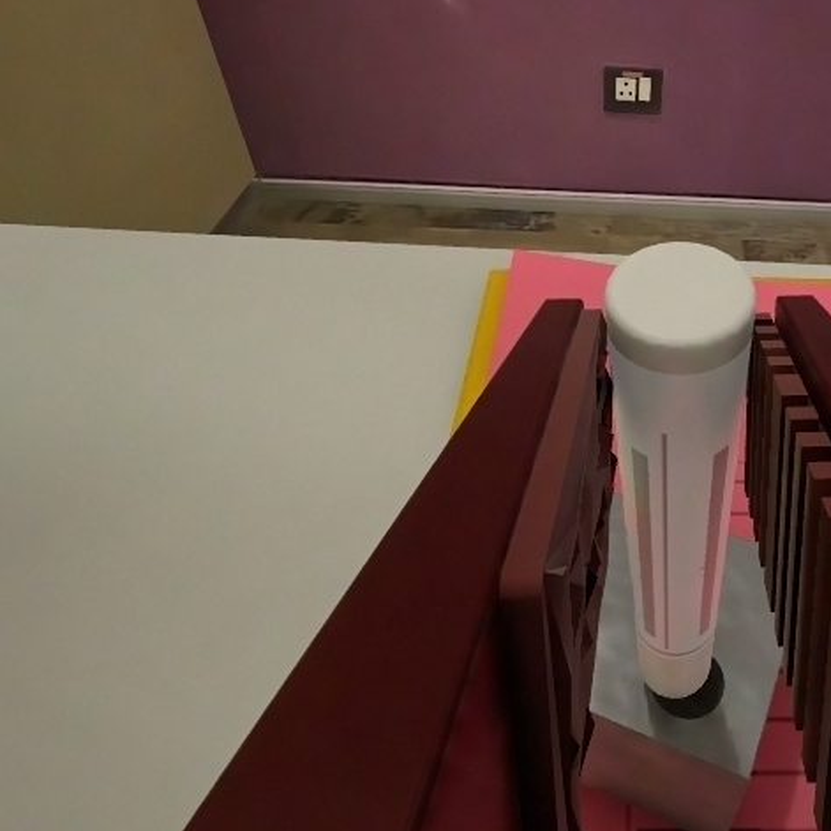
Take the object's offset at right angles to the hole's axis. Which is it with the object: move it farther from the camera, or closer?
Move it closer to the camera, 1.2 mm.

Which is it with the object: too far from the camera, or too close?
Too far from the camera, 1.2 mm.

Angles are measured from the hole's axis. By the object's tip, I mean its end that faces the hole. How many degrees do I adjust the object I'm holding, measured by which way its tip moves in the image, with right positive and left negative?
-2.8°

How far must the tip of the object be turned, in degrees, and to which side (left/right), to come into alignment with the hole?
2.8 degrees, left

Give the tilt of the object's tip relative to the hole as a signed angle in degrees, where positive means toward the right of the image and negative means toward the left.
+2.8°

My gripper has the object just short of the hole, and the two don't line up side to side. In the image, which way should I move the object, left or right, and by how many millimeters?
Right, 3.2 mm

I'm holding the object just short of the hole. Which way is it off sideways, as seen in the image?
Left.

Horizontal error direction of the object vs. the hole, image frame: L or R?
L

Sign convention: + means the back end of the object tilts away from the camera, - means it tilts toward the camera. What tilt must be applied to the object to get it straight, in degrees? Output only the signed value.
+8.3

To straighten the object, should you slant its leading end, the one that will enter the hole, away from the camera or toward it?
toward

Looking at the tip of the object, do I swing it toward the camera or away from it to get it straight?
Toward
